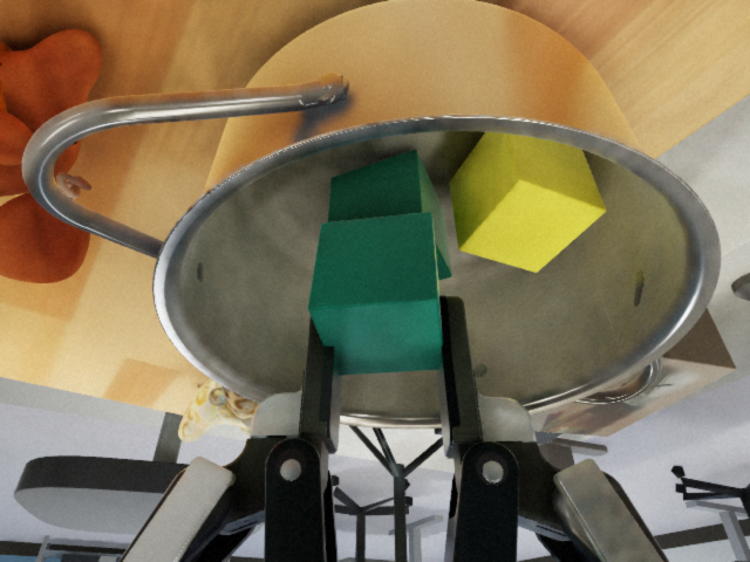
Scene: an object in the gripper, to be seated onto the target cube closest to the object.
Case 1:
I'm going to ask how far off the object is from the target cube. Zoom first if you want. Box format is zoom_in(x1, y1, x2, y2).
zoom_in(220, 90, 530, 400)
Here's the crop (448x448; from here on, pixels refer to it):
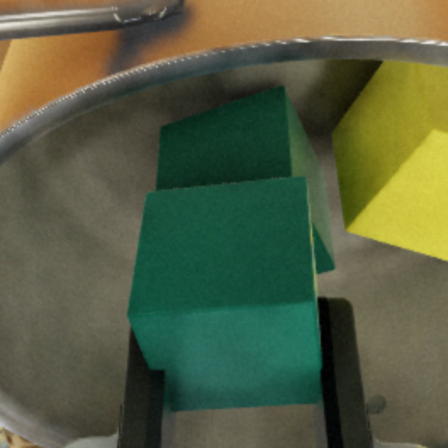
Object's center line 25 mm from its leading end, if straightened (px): (238, 349)

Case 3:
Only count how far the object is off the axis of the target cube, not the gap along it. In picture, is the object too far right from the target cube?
No

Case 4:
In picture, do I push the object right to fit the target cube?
Yes
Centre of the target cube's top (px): (247, 249)

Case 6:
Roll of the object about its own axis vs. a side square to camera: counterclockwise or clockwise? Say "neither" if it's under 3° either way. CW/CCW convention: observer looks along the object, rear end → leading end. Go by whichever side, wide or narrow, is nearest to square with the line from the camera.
Counterclockwise

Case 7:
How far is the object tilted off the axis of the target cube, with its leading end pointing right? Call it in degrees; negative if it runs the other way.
+2

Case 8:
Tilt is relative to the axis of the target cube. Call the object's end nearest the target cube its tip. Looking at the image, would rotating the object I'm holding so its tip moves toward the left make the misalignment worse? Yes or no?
No
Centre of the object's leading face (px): (236, 239)
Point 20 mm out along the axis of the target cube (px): (250, 331)

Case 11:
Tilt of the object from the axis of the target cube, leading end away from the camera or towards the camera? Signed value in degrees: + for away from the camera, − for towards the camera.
+5

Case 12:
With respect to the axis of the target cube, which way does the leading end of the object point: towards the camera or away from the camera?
Away
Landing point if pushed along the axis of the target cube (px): (236, 226)

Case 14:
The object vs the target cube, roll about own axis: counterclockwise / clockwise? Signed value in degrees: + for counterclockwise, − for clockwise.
-14

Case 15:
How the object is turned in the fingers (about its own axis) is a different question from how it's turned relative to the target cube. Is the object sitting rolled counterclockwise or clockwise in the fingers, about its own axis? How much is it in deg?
Counterclockwise, 7°

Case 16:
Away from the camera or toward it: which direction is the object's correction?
Away from the camera.

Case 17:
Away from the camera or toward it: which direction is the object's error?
Toward the camera.
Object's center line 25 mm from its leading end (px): (233, 342)
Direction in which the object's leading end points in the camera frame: [0.03, -0.75, 0.67]
